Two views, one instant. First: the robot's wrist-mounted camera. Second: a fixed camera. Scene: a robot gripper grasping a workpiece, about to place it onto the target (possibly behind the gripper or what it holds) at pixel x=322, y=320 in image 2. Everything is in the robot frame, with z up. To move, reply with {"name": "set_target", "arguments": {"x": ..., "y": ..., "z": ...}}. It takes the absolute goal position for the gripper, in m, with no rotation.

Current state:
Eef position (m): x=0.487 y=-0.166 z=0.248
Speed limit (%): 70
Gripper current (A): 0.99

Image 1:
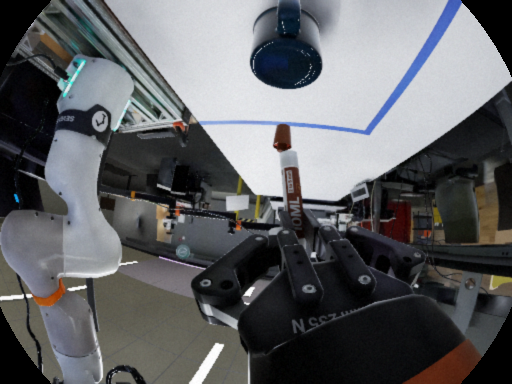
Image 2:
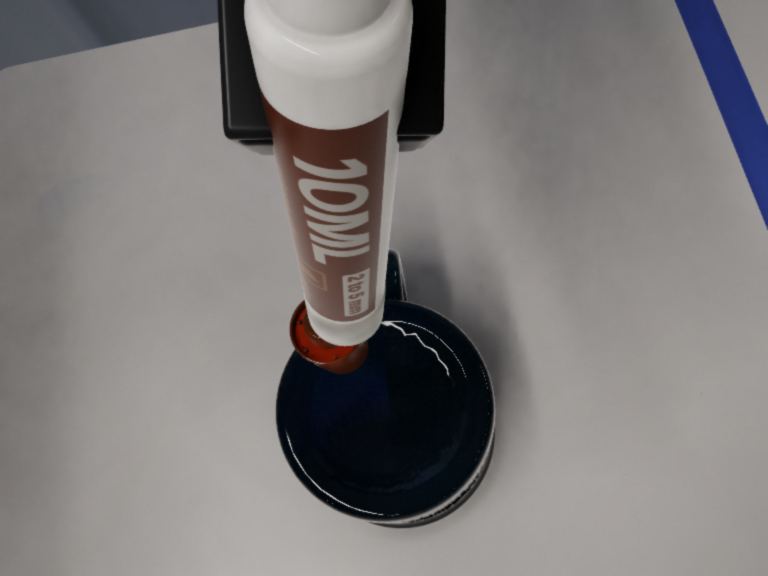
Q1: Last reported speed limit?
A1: 70%
